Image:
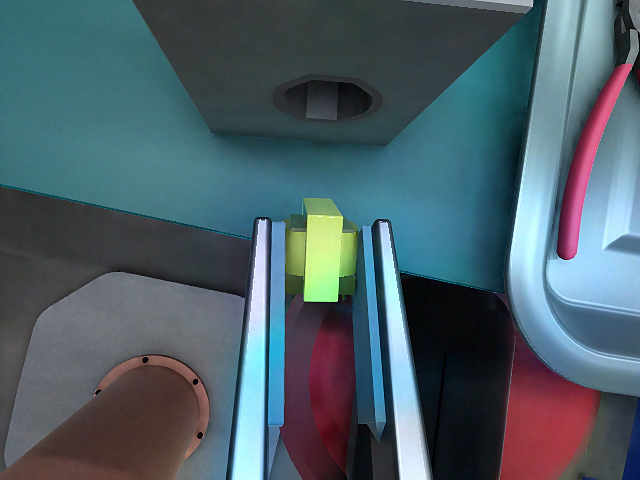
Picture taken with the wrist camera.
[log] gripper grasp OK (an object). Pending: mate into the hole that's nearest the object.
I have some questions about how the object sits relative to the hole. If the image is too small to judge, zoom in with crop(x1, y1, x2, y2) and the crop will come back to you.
crop(150, 0, 530, 380)
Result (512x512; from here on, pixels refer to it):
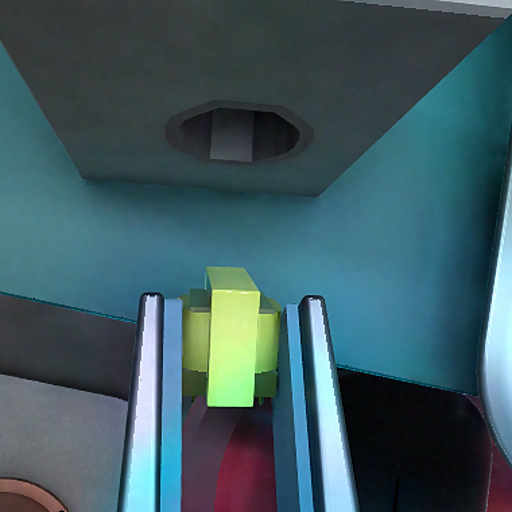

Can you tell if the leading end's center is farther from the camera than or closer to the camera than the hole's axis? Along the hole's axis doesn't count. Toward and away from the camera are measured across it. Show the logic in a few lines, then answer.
Leading end at (230, 277), hole at (238, 138)
Gap along the axis ≈ 26.5 mm
Pushed straight in, it lands at (238, 133)
Its miss has a component of 4.3 px closer to the camera
Scale that way ≈ 1.79 px/mm
Offset = 4.3 / 1.79 = 2.4 mm
Answer: closer

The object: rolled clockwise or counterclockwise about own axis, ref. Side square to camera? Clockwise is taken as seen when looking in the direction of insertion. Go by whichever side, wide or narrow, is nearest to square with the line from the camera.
clockwise

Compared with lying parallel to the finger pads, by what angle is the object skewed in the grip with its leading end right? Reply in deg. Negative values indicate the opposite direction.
1

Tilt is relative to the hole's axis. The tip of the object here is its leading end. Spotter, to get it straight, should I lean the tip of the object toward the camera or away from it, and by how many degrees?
Away from the camera, 15°

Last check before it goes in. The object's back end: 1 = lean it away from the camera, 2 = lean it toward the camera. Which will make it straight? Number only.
2
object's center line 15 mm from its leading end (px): (226, 355)
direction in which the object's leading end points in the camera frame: [0.05, -0.97, -0.24]
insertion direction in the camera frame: [0.06, -1.00, 0.02]
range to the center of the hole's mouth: 11.9 cm
